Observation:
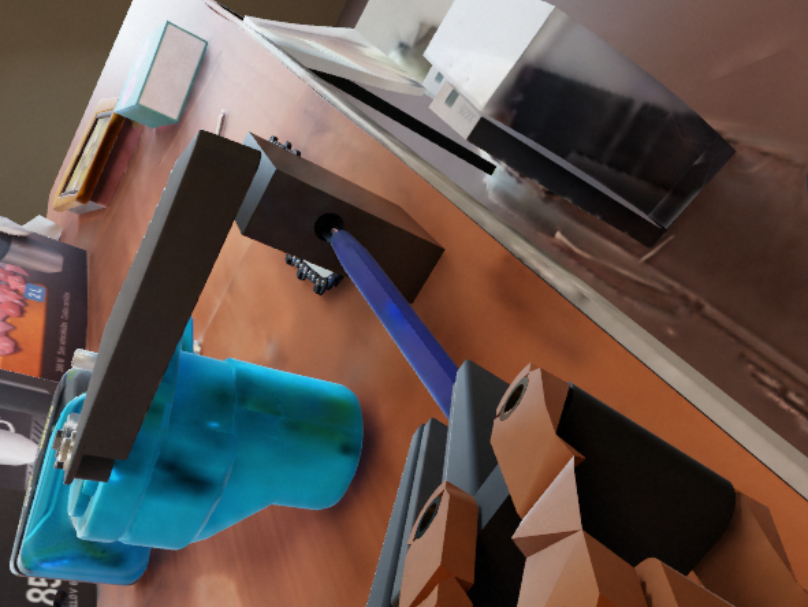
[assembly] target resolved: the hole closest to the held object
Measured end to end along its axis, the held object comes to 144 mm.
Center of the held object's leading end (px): (332,229)
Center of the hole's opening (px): (329,227)
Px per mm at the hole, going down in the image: 2.7
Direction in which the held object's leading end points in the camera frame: [-0.40, -0.50, 0.77]
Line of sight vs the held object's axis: 31.6°
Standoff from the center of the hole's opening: 3.5 mm
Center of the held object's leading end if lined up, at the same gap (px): (332,231)
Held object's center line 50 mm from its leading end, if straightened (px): (383,296)
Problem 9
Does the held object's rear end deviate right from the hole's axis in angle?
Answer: Yes
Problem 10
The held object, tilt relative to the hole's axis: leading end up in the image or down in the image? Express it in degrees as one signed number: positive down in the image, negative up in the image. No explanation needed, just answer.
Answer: -2.9
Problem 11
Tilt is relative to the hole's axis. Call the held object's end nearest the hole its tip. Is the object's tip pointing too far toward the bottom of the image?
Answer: No
